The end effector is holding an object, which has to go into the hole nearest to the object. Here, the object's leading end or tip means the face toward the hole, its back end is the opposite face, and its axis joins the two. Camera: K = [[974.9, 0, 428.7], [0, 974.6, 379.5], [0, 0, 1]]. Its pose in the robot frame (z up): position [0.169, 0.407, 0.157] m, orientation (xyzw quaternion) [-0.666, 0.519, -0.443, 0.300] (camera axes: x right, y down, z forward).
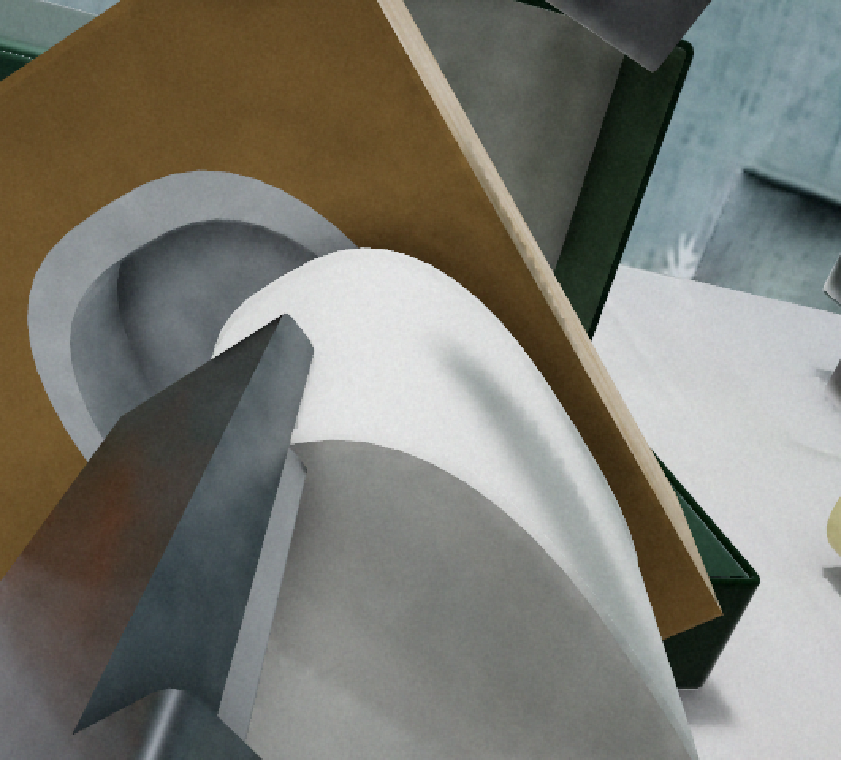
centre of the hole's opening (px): (301, 467)
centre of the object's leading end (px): (438, 493)
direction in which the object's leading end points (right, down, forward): [0.00, -0.45, 0.89]
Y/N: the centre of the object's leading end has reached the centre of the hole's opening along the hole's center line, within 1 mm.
no
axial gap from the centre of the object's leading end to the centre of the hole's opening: 13.4 mm
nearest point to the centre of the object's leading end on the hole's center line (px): (288, 520)
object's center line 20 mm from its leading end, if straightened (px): (437, 591)
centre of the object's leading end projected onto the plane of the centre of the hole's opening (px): (438, 441)
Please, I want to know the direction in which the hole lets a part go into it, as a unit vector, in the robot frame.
[1.00, 0.06, 0.00]
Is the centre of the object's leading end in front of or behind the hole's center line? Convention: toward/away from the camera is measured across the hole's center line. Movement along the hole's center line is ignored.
in front
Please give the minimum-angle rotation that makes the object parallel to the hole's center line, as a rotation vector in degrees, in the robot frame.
[0, 0, -1]
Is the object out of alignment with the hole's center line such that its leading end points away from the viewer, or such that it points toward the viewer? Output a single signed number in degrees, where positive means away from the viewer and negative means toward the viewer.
0
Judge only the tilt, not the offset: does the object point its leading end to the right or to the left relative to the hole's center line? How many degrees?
1° left
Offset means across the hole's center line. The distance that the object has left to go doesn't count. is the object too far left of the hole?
no
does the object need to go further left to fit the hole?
yes
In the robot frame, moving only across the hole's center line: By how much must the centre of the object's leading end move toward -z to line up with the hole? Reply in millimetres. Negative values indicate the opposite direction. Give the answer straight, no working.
9.7
